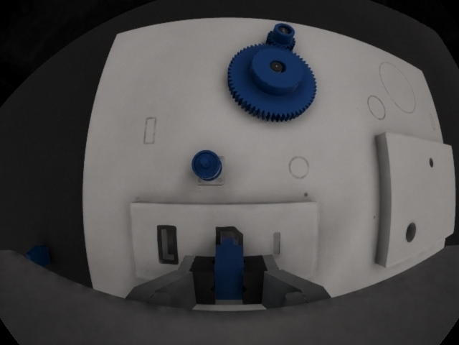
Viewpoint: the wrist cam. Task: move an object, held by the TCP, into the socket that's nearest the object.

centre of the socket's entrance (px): (229, 246)
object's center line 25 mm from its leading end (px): (229, 282)
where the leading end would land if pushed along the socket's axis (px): (229, 247)
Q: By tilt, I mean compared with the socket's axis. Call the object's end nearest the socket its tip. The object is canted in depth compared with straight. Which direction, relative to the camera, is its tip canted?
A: Toward the camera
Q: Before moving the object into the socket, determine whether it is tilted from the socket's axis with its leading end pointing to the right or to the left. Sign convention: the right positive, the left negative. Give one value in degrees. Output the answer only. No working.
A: 0.6
